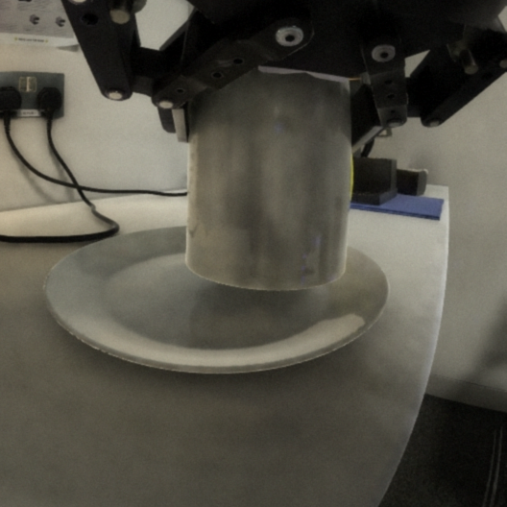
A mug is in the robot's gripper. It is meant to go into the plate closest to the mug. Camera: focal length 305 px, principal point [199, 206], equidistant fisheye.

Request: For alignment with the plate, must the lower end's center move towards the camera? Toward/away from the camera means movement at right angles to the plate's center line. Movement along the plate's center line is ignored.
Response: No
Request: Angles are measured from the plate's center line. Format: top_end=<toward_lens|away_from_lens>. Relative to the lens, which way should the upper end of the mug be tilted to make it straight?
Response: top_end=toward_lens
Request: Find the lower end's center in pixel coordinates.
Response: [265, 263]
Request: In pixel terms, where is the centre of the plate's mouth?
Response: [216, 261]
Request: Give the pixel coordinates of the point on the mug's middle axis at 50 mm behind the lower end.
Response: [269, 165]
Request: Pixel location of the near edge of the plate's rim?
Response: [190, 364]
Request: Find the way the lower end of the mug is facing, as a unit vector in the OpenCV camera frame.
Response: [-0.02, 1.00, 0.08]
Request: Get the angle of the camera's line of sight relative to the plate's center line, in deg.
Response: 70 degrees
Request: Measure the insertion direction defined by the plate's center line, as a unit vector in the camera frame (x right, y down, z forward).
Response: [0.01, 0.99, 0.16]
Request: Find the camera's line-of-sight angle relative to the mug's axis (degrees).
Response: 75 degrees
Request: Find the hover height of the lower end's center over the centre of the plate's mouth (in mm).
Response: 4 mm
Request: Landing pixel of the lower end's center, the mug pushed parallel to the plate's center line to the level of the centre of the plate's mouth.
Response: [265, 270]
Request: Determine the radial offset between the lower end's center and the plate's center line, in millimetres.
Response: 29 mm
